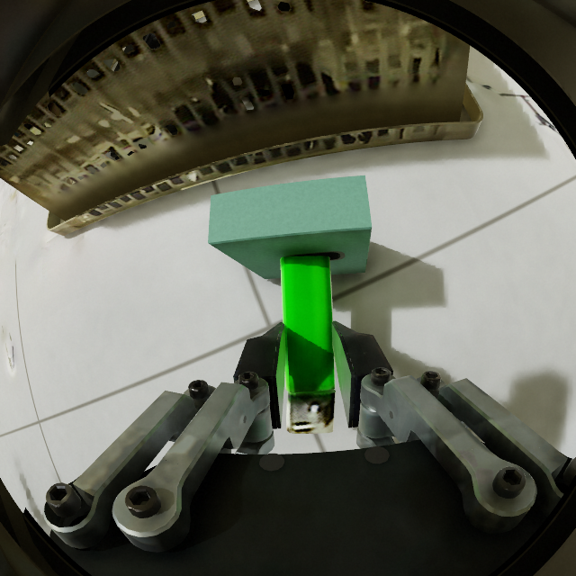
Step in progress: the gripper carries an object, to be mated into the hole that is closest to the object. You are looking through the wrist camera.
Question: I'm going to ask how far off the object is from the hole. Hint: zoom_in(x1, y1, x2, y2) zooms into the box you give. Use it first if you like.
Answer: zoom_in(180, 210, 410, 440)
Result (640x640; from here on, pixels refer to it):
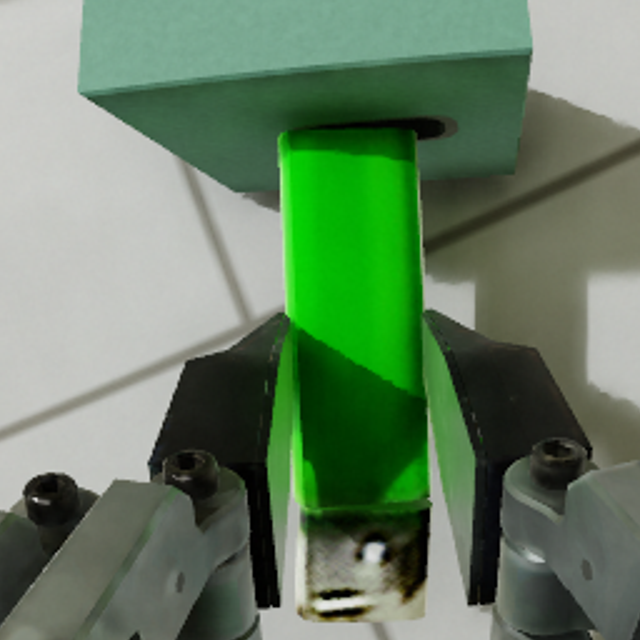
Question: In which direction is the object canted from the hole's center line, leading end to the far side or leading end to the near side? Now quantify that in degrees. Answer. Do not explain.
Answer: near side, 6 degrees
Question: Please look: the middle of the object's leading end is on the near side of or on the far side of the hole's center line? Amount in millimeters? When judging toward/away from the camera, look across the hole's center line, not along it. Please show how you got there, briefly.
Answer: Leading end at [347, 135], hole at [374, 132]
Gap along the axis ≈ 2.0 mm
Pushed straight in, it lands at [346, 123]
Its miss has a component of 9.9 px to the near side
Scale that way ≈ 1.56 px/mm
Offset = 9.9 / 1.56 = 6.3 mm
Answer: near side, 6.3 mm
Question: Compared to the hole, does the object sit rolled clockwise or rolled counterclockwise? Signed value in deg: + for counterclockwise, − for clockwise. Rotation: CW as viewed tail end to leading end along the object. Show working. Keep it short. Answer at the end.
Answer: Across its leading end, its midline runs from [279, 136] to [413, 134]
Matched to the hole, that would run from [281, 139] to [415, 131]
So it's rolled about 18° clockwise
Answer: -18
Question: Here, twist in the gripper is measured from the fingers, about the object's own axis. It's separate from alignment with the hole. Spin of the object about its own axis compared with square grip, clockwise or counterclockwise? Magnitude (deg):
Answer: clockwise, 8 degrees
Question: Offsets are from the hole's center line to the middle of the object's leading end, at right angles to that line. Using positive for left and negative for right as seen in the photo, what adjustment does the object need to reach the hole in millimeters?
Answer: -4.7 mm
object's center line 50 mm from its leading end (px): [356, 430]
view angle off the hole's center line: 75 degrees
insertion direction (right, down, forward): [-0.02, -0.99, 0.17]
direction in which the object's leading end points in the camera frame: [-0.03, -1.00, 0.07]
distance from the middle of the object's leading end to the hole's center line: 7.9 mm
